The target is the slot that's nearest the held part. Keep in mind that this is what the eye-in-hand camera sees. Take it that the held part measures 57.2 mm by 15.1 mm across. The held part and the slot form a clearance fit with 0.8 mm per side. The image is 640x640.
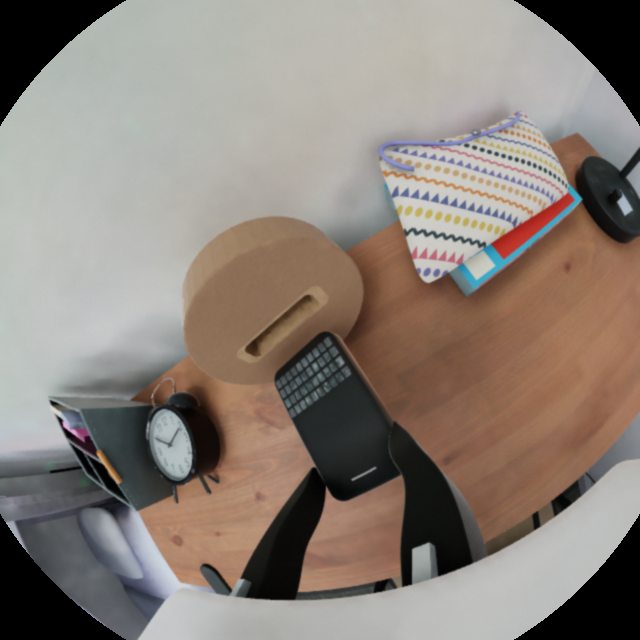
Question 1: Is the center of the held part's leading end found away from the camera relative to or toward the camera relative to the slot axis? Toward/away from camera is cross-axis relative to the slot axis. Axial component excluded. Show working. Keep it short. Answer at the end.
Leading end at [301, 353], slot at [281, 327]
Gap along the axis ≈ 11.7 mm
Pushed straight in, it lands at [295, 341]
Its miss has a component of 18.5 px away from the camera
Scale that way ≈ 0.93 px/mm
Offset = 18.5 / 0.93 = 19.9 mm
Answer: Away
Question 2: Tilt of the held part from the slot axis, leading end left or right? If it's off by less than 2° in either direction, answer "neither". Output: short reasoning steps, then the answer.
Leading end at [301, 353]
50 mm back along its center line: [336, 416]
If it were straight, that would be at [334, 414]
The difference has a component of 0.4 px right
At about 1.66 px/mm, that's 0.4 / 1.66 = 0.2 mm
Its rear end leans asin(0.2 / 50) = 0° that way
Answer: neither
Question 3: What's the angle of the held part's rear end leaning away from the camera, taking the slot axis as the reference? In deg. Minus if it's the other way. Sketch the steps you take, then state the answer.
If it were straight, the held part would be seen about 55° from end-on
It's seen about 64° from end-on
Its rear end leans 64 - 55 = 9° away from the camera, so its leading end points toward the camera
Answer: 9
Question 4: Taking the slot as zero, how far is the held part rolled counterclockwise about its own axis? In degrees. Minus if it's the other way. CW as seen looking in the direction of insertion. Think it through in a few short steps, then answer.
Across its leading end, its midline runs from [278, 373] to [326, 330]
Matched to the slot, that would run from [275, 372] to [329, 332]
So it's rolled about 10° counterclockwise
Answer: 10
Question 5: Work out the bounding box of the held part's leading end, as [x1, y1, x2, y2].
[272, 328, 331, 374]
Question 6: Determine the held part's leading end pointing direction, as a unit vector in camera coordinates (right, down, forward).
[-0.46, -0.73, 0.51]
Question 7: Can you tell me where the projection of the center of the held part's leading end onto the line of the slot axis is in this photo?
[287, 340]
